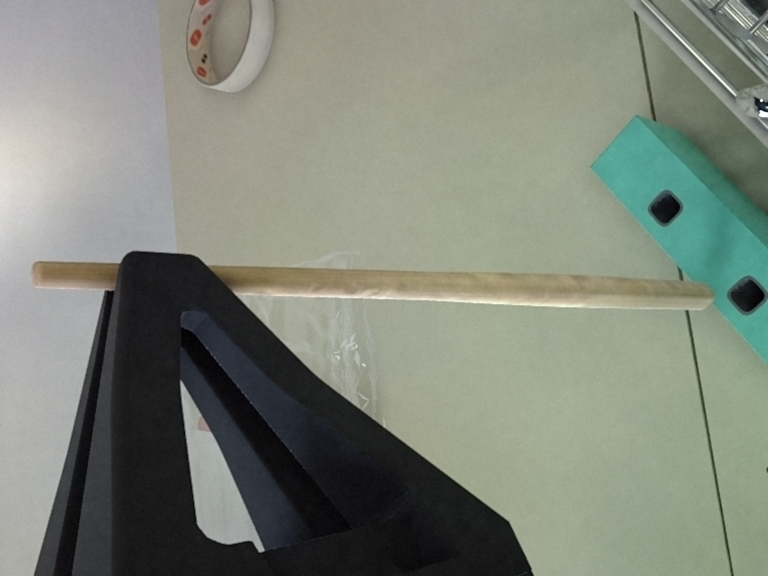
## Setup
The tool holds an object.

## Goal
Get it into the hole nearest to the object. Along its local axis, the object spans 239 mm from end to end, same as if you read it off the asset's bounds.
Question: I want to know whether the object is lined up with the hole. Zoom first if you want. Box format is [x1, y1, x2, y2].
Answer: [568, 200, 768, 400]
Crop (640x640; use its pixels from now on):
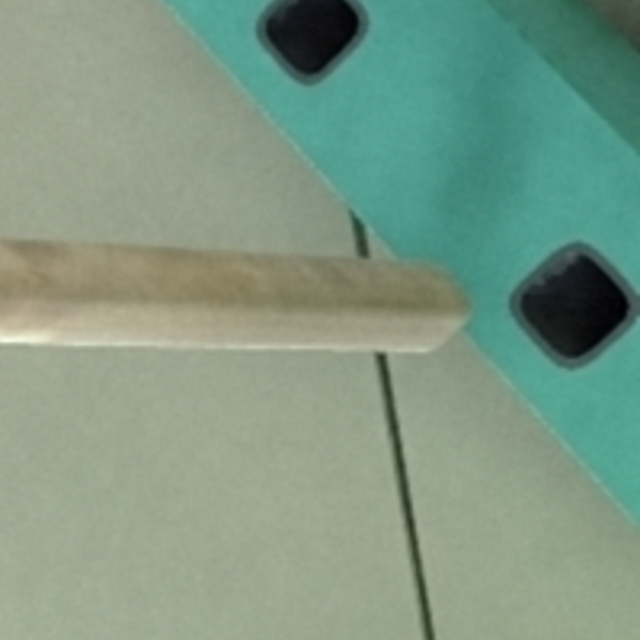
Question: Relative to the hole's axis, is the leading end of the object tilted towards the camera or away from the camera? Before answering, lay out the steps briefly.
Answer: If it were straight, the object would be seen about 23° from end-on
It's seen about 25° from end-on
Its back end leans 25 - 23 = 2° away from the camera, so its leading end points towards the camera
Answer: towards
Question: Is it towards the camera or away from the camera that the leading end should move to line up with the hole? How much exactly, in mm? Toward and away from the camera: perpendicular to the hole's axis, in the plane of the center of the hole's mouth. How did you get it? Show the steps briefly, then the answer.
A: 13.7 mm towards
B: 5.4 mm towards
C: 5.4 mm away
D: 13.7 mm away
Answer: Leading end at (431, 306), hole at (573, 305)
Gap along the axis ≈ 5.8 mm
Pushed straight in, it lands at (452, 307)
Its miss has a component of 121.1 px away from the camera
Scale that way ≈ 8.84 px/mm
Offset = 121.1 / 8.84 = 13.7 mm
Answer: A
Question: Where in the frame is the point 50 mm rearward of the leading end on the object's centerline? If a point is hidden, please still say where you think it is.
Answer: (206, 299)
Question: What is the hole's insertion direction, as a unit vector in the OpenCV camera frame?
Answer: [0.70, 0.02, 0.71]
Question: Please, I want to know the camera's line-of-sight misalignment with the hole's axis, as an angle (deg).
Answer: 20 degrees
